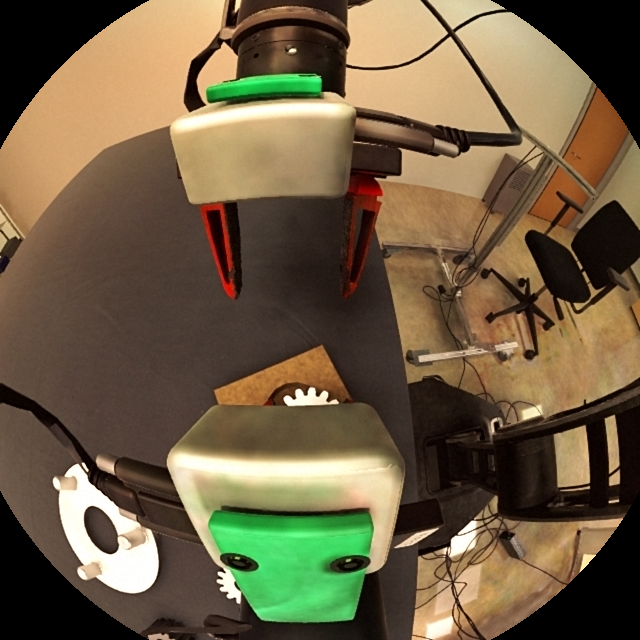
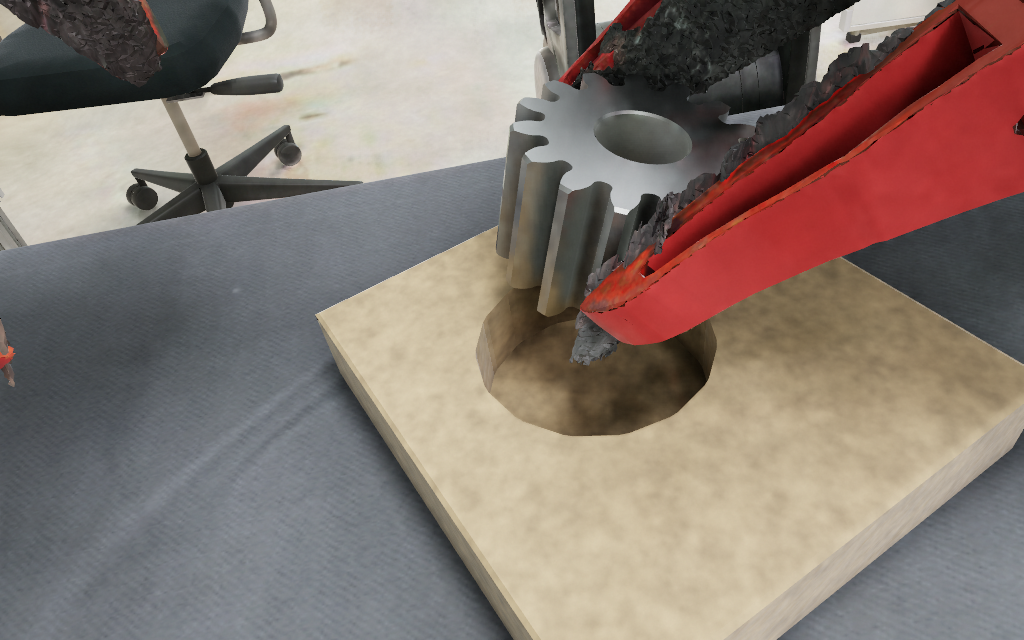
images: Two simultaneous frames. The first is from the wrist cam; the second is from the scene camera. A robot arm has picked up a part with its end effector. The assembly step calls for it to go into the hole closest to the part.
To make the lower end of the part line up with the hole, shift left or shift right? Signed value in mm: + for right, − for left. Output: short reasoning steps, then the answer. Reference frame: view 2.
Leading end at (611, 257), hole at (593, 339)
Gap along the axis ≈ 8.8 mm
Pushed straight in, it lands at (612, 292)
Its miss has a component of 21.4 px right
Scale that way ≈ 5.45 px/mm
Offset = 21.4 / 5.45 = 3.9 mm
Answer: -3.9
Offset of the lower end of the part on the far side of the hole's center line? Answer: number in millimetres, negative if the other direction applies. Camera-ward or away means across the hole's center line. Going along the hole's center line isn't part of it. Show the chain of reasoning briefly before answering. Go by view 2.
Leading end at (611, 257), hole at (593, 339)
Gap along the axis ≈ 8.8 mm
Pushed straight in, it lands at (612, 292)
Its miss has a component of 45.8 px away from the camera
Scale that way ≈ 3.79 px/mm
Offset = 45.8 / 3.79 = 12.1 mm
Answer: 12.1
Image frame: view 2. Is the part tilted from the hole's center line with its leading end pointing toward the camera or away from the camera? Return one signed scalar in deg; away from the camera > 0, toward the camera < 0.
0
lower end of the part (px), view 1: (310, 417)
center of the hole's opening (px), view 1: (295, 410)
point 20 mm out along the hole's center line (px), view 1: (293, 406)
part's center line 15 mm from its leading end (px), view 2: (628, 189)
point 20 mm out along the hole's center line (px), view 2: (587, 253)
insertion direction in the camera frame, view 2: [0.12, 0.71, 0.70]
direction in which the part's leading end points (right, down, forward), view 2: [-0.10, 0.70, 0.71]
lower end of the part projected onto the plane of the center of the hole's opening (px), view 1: (310, 418)
